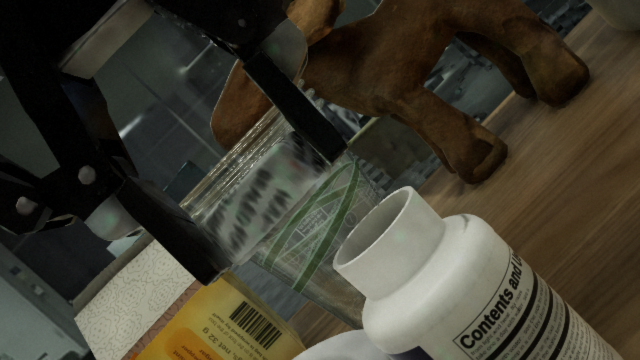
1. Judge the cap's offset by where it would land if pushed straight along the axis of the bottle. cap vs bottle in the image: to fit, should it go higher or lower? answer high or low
high
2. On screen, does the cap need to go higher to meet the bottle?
Yes
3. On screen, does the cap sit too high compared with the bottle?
No
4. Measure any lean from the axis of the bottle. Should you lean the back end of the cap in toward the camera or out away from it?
toward
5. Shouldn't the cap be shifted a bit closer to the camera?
Yes
